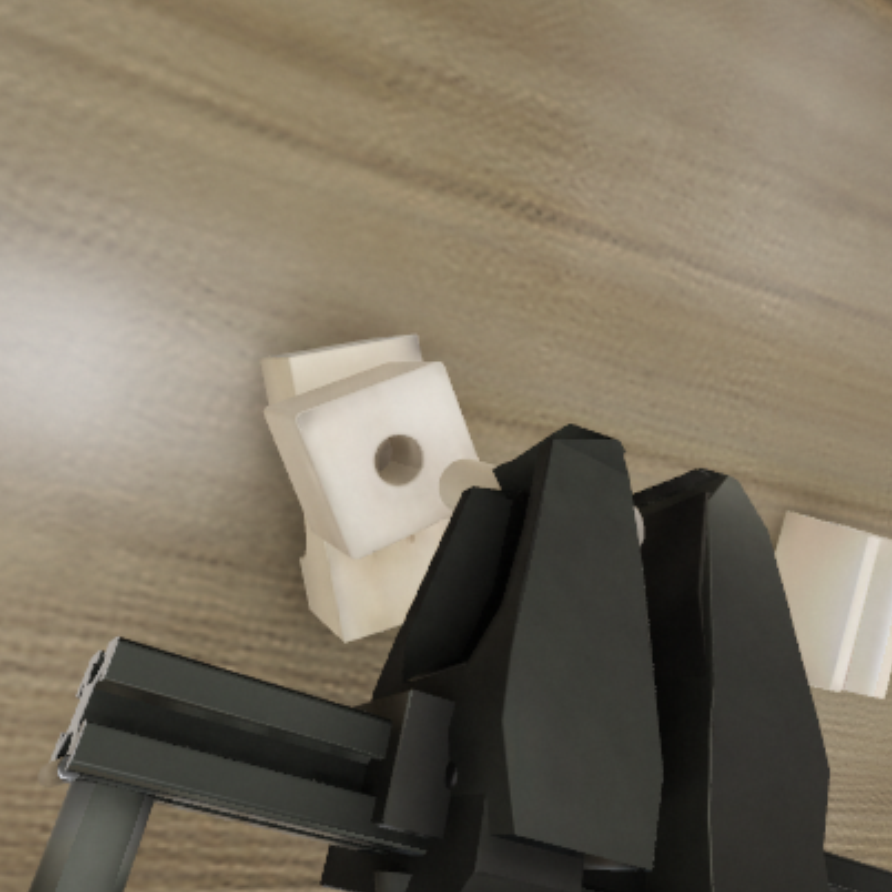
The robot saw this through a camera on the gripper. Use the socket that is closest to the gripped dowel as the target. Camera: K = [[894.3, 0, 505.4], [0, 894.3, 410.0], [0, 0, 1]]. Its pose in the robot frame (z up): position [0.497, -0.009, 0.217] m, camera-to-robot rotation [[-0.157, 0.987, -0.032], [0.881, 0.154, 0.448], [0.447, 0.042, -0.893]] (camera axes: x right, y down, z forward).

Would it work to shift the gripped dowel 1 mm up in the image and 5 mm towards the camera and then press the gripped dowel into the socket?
Yes. It's already straight, so go ahead.
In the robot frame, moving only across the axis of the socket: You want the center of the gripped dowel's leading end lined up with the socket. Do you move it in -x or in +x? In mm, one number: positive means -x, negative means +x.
2
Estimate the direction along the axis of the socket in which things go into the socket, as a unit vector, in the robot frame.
[0.00, 0.00, -1.00]
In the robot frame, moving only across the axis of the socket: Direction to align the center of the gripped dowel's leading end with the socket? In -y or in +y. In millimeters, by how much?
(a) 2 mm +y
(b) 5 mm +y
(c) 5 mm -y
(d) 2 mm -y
c
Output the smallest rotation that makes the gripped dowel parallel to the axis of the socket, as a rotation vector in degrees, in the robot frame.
[-2, -1, 0]
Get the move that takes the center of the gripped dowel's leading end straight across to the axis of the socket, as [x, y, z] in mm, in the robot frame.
[-1.8, -4.5, 0.0]
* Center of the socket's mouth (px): (399, 460)
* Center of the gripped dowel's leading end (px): (463, 485)
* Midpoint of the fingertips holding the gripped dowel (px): (610, 472)
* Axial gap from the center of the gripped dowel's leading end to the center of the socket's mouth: 20 mm
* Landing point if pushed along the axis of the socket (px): (420, 473)
